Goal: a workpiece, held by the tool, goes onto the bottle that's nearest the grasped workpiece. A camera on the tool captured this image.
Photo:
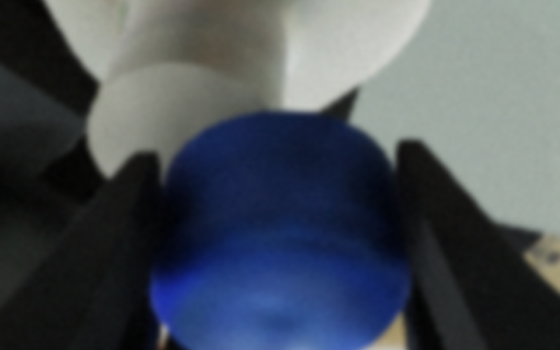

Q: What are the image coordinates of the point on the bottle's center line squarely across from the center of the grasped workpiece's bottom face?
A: (176, 169)
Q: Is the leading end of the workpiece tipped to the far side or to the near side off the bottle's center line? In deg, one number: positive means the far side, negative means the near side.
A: -5
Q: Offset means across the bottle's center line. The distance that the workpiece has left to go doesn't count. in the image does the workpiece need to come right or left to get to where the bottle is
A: left
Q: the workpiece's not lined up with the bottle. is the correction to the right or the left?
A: to the left
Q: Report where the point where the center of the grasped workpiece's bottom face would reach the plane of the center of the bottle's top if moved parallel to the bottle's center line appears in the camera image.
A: (283, 163)
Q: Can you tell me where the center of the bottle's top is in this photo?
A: (183, 141)
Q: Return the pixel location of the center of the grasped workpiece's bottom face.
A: (280, 191)
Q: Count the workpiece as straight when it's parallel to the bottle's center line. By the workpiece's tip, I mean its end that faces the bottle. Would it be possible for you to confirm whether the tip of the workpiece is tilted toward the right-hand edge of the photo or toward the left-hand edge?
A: It is tilted toward the left-hand edge.
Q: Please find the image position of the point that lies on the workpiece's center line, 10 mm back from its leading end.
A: (281, 265)
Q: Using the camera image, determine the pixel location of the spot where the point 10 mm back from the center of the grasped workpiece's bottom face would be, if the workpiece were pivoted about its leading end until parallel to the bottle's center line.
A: (273, 259)
